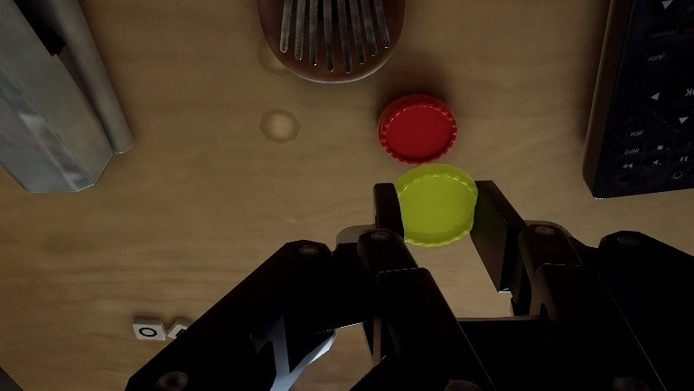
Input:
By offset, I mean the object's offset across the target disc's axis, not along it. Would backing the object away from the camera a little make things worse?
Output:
No
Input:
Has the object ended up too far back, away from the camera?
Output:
No
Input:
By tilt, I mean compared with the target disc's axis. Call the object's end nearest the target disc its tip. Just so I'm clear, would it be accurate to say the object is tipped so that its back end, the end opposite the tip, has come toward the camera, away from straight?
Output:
Yes
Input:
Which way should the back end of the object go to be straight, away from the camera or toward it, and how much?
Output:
Away from the camera, 6.4 degrees.
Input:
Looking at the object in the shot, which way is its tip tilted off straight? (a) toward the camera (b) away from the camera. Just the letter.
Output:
b
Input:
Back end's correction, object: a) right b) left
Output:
b
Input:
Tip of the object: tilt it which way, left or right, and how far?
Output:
2.4° to the right
